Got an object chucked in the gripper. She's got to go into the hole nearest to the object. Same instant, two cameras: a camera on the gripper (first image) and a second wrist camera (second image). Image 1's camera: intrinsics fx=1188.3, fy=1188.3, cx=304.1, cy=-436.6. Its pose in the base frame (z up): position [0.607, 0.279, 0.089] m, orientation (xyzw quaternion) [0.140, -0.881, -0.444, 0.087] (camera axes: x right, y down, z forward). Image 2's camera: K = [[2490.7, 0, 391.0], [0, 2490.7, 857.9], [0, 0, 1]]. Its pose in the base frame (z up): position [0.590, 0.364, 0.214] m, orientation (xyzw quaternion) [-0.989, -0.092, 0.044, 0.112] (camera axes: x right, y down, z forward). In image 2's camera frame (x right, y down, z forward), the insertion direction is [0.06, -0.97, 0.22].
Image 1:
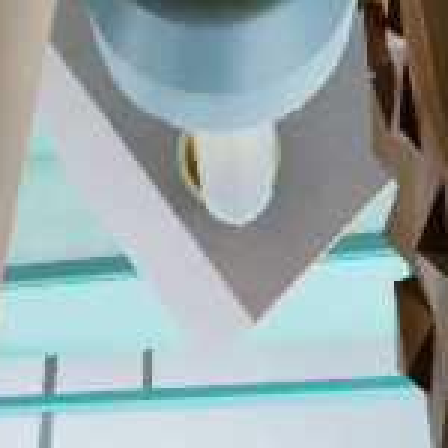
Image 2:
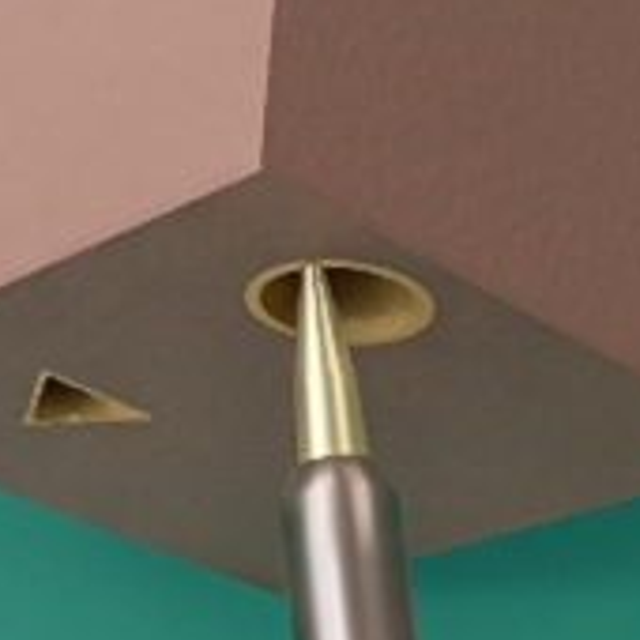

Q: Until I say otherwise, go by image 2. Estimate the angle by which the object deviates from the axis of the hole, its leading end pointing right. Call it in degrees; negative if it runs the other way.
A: -10.3
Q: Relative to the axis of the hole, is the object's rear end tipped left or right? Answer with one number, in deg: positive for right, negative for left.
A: 10.3
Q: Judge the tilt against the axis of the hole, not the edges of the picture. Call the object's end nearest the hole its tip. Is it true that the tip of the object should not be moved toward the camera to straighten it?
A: Yes
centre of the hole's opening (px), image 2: (339, 304)
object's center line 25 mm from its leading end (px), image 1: (235, 162)
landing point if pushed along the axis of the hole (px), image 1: (238, 220)
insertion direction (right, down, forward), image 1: [-0.20, 0.58, 0.79]
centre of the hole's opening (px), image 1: (229, 152)
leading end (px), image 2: (311, 261)
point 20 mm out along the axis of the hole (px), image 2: (318, 586)
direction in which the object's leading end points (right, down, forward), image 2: [-0.11, -0.98, 0.15]
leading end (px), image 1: (238, 219)
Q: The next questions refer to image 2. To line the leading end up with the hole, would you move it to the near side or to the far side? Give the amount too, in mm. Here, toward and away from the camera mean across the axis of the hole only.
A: 7 mm to the far side
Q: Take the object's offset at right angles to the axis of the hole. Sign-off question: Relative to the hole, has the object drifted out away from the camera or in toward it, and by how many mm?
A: In toward the camera, 7 mm
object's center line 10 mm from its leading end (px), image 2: (328, 410)
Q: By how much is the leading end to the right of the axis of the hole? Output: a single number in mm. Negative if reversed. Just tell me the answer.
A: -2
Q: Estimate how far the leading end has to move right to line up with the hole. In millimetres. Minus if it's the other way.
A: 2
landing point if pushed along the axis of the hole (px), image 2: (312, 252)
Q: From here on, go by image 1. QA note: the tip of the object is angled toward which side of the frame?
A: Right
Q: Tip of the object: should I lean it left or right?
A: Left.
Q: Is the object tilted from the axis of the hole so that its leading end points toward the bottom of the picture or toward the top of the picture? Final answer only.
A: down
